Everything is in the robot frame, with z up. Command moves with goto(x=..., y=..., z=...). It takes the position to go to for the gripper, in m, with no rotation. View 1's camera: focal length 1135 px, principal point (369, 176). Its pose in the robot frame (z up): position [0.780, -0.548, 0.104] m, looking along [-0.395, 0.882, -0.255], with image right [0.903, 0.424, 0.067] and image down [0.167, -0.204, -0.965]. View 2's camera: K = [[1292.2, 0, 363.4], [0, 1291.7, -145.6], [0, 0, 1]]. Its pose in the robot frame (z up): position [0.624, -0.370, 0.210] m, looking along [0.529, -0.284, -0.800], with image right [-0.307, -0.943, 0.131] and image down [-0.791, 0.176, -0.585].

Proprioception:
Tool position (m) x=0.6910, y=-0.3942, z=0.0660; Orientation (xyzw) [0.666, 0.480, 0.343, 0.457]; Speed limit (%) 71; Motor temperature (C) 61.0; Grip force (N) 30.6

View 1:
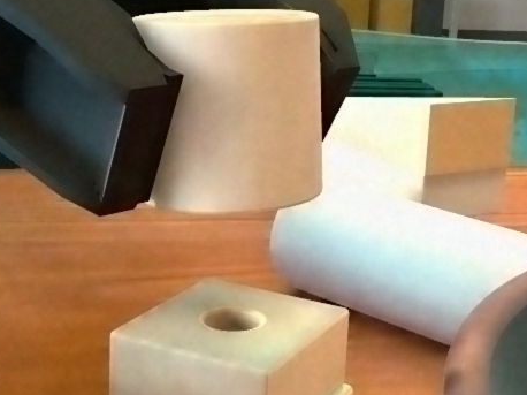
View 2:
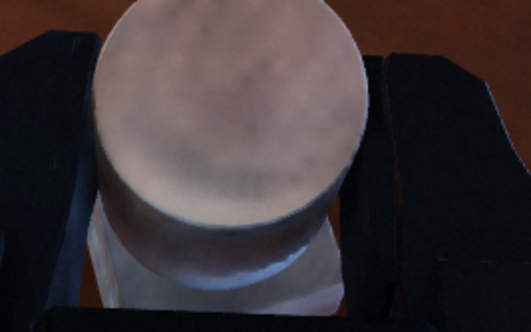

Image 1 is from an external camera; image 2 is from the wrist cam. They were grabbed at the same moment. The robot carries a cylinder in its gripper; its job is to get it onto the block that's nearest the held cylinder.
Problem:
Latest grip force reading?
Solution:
30.6 N
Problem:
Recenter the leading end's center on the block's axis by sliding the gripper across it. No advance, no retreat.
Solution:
goto(x=0.6929, y=-0.3950, z=0.0660)
